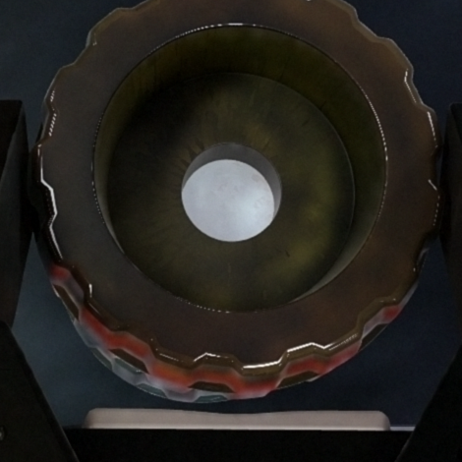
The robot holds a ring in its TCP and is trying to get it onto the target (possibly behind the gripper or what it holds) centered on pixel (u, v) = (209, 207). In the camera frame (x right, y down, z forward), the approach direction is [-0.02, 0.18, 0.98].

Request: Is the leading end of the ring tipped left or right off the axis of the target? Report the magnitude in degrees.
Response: 0°
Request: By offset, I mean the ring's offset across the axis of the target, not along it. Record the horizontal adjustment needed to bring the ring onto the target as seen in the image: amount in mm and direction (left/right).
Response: 2 mm left
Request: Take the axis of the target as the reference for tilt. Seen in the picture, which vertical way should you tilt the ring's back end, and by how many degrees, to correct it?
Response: Down, 2°
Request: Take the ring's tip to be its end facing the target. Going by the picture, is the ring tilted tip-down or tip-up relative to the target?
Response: tip-down
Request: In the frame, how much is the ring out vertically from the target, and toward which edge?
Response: 1 mm, toward the bottom edge
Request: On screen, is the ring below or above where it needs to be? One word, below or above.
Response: below
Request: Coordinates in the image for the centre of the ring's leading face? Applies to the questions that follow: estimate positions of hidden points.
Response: (226, 206)
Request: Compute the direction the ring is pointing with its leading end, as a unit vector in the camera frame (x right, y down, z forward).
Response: [-0.01, 0.21, 0.98]
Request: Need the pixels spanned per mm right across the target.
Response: 6.0
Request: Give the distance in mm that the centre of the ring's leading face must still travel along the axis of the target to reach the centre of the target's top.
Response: Can't tell exactly when looking along the axis: probably 0 to 11 mm. A side view would help.
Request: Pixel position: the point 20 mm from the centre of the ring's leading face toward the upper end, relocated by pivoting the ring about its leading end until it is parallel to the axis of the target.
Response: (235, 185)
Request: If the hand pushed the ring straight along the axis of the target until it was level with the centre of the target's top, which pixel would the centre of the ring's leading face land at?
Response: (224, 212)
